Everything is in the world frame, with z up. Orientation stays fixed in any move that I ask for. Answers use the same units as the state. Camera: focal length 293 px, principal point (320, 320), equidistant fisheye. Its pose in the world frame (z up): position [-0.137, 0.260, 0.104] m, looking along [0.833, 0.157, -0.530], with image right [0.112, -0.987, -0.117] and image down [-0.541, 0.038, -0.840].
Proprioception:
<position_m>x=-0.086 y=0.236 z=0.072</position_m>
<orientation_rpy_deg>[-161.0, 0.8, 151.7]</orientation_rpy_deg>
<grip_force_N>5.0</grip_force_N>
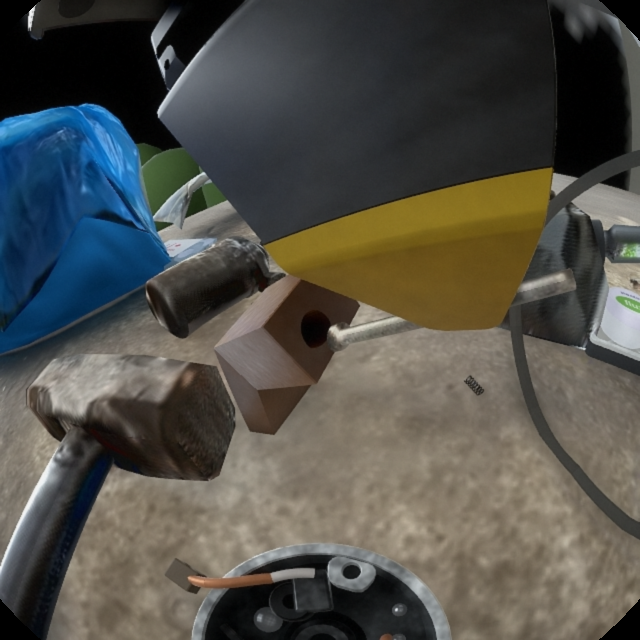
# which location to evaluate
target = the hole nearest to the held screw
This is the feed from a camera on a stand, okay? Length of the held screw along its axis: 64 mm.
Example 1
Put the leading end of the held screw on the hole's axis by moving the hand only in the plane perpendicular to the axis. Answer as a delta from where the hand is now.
x=-0.001 y=0.003 z=0.005
